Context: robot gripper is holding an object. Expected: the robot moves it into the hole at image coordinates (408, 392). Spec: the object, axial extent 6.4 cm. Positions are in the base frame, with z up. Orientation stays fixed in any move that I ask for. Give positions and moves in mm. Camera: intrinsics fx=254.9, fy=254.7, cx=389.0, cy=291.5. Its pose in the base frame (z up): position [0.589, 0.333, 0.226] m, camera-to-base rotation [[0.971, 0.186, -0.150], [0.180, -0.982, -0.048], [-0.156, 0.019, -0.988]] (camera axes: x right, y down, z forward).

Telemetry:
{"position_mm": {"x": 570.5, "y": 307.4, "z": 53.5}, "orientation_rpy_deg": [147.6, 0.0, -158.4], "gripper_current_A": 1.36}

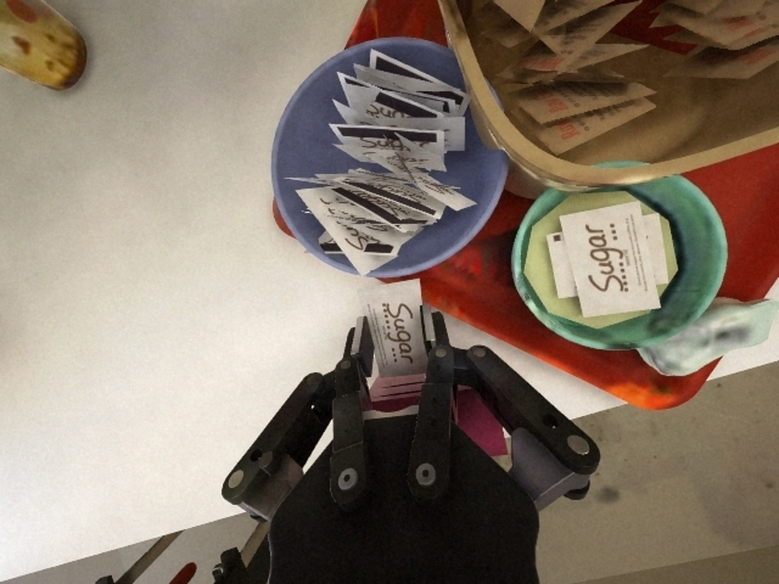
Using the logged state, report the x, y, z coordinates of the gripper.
{"x": 570.5, "y": 307.4, "z": 53.5}
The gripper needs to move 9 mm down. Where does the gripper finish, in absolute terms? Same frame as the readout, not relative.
{"x": 570.5, "y": 307.4, "z": 44.5}
